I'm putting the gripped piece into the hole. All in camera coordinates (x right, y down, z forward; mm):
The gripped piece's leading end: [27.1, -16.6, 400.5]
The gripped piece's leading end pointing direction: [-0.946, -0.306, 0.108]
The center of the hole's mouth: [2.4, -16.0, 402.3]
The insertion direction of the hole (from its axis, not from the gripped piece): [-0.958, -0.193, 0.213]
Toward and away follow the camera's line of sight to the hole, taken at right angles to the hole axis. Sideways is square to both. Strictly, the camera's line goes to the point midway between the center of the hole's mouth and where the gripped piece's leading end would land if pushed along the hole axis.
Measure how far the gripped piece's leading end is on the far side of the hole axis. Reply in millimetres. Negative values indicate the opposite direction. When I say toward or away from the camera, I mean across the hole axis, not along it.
+3.7
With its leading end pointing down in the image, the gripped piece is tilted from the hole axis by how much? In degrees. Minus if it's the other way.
-7
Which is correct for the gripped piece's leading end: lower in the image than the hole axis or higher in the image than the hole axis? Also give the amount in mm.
5.3 mm higher
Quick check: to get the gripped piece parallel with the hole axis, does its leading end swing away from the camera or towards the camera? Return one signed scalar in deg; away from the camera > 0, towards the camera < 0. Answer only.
+6
